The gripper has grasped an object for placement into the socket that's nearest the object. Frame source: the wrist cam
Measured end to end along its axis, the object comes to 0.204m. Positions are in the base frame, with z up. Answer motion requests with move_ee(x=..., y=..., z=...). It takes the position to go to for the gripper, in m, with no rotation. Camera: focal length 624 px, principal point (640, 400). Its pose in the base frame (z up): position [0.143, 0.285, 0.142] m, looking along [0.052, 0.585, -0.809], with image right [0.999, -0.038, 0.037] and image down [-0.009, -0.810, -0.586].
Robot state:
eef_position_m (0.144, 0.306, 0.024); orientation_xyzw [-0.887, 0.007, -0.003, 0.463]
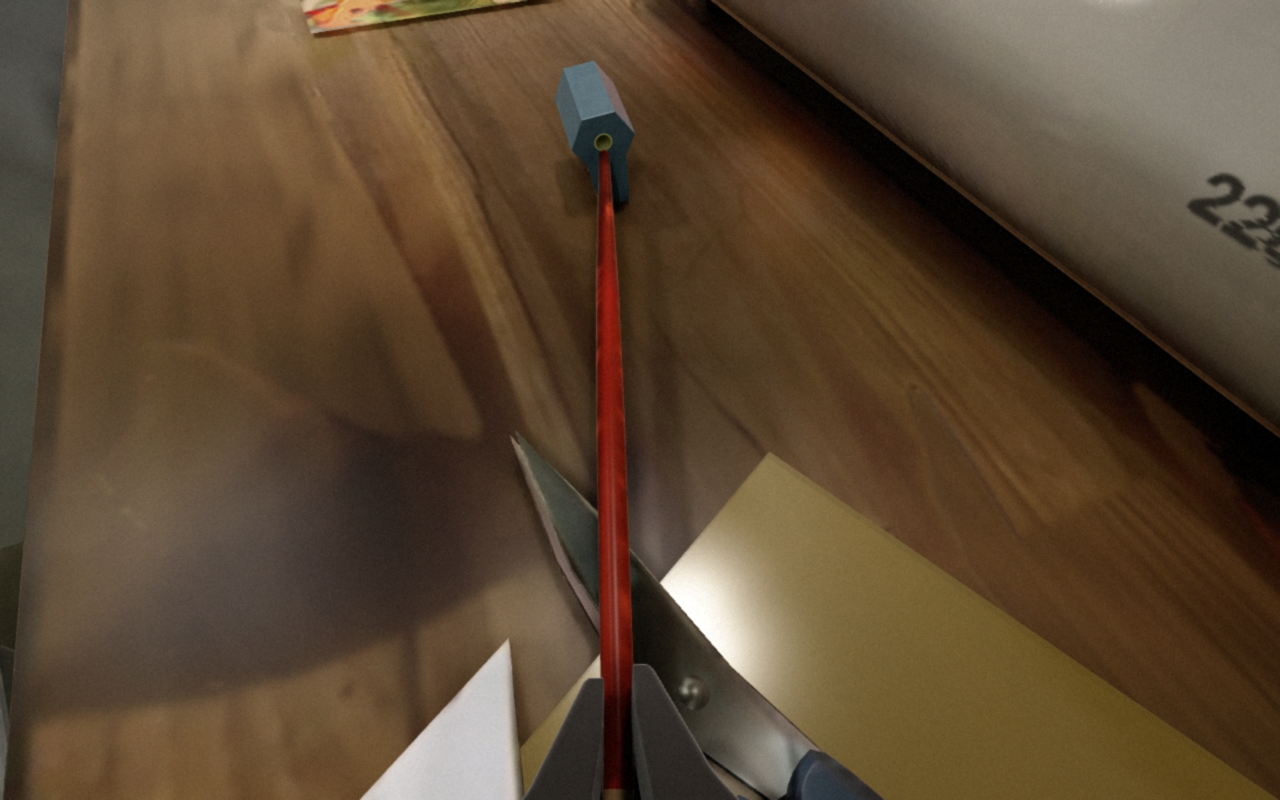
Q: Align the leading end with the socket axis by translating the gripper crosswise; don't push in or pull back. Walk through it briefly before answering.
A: Now at (0.144, 0.306, 0.024)
Move by (0.000, 0.000, 0.003)
x: 0.144 + 0.000 = 0.144
y: 0.306 + 0.000 = 0.306
z: 0.024 + 0.003 = 0.027
Answer: move_ee(x=0.144, y=0.306, z=0.027)
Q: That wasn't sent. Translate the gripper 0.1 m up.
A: move_ee(x=0.144, y=0.306, z=0.124)
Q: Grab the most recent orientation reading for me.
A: [-0.887, 0.007, -0.003, 0.463]
